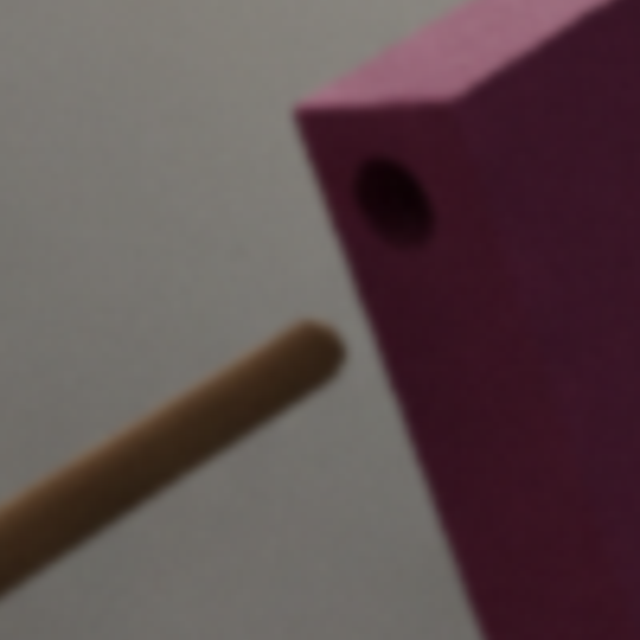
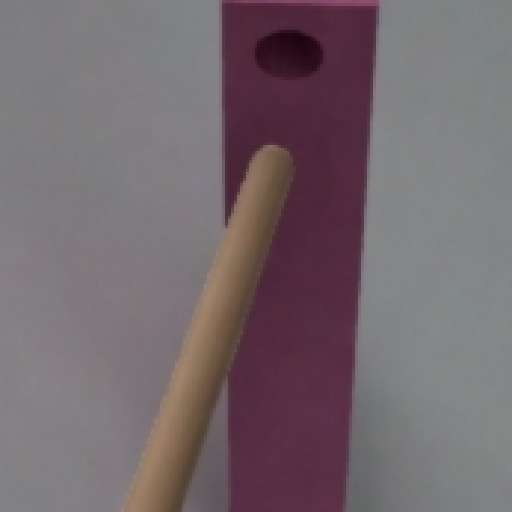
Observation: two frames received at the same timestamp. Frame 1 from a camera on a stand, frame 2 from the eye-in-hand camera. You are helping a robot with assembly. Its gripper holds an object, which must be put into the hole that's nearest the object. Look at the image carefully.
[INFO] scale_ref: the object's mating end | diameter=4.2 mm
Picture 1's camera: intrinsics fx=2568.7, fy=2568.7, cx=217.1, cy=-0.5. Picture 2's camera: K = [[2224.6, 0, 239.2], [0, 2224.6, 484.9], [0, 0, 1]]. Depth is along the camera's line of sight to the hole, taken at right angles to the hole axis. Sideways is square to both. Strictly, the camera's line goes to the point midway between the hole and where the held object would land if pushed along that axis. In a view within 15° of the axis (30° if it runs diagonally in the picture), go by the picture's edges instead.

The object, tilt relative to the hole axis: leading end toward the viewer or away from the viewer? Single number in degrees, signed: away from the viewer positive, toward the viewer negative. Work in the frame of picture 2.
-4

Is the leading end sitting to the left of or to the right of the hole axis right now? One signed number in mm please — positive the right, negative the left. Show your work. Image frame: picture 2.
Leading end at (277, 151), hole at (288, 55)
Gap along the axis ≈ 6.7 mm
Pushed straight in, it lands at (281, 94)
Its miss has a component of 5.7 px to the left
Scale that way ≈ 11.48 px/mm
Offset = 5.7 / 11.48 = 0.5 mm
So: -0.5

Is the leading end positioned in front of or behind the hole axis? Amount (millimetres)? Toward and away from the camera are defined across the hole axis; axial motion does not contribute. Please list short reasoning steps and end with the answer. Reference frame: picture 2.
Picture 2: leading end at (277, 151), hole at (288, 55)
Picture 1: leading end at (337, 336), hole at (393, 204)
Let g be the gap along the axis, d the offset away from picture 2's camera, and s the offset to the right in picture 2
s ≈ -0.5 mm
In picture 2 it looks 8.3 mm out along the axis: 0.72 g + 0.7 d = 8.3
In picture 1 it looks 4.4 mm across the axis (down is positive): 0.92 d + 0.4 s = 4.4
Solving: g = 6.7 mm, d = 5.0 mm
So: 5.0 mm behind

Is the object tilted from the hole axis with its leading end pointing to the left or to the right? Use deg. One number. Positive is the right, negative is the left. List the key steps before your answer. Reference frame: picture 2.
Leading end at (277, 151)
30 mm back along its center line: (177, 438)
If it were straight, that would be at (261, 437)
The difference has a component of 84.3 px to the left
At about 12.57 px/mm, that's 84.3 / 12.57 = 6.7 mm
Its back end leans asin(6.7 / 30) = 13° that way, so its leading end points to the right
So: 13

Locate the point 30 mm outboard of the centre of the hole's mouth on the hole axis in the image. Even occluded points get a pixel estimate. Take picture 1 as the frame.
(3, 463)

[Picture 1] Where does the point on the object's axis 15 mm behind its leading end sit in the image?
(119, 474)

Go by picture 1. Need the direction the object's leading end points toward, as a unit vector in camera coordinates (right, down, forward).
[0.80, -0.44, 0.41]

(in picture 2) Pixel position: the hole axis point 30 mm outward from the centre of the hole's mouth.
(274, 332)

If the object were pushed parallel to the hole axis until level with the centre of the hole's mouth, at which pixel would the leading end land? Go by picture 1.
(413, 282)
